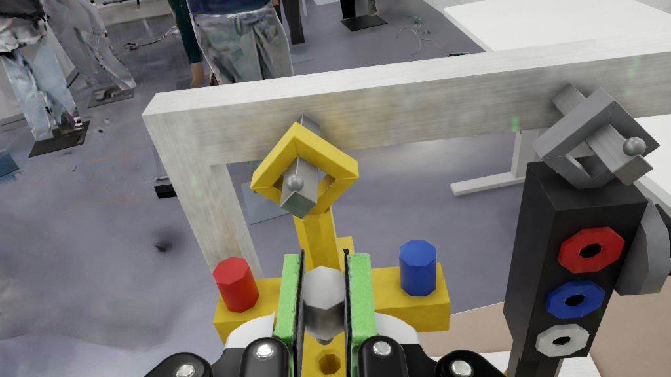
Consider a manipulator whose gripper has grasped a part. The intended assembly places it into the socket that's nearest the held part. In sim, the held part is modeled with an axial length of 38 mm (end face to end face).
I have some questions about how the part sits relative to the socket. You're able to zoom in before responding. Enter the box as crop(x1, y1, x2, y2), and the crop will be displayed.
crop(270, 247, 400, 377)
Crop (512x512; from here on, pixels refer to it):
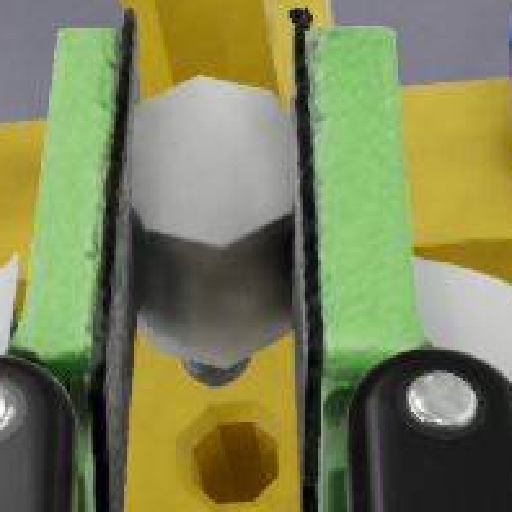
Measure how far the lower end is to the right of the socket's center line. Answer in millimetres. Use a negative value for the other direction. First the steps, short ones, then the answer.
Lower end at x=216, y=371, socket at x=233, y=454
Gap along the axis ≈ 15.5 mm
Pushed straight in, it lands at x=237, y=456
Its miss has a component of 3.6 px right
Scale that way ≈ 9.75 px/mm
Offset = 3.6 / 9.75 = 0.4 mm
Answer: 0.4
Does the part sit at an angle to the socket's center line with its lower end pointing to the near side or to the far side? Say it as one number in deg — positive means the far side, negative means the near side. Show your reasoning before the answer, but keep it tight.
If it were straight, the part would be seen about 34° from end-on
It's seen about 26° from end-on
Its upper end leans 34 - 26 = 8° to the near side, so its lower end points to the far side
Answer: 8
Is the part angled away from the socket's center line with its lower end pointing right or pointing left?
left
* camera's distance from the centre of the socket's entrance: 19.6 cm
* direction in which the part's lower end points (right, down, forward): [0.00, 0.71, 0.70]
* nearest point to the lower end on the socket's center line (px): x=211, y=368
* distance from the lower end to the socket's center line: 0.5 mm
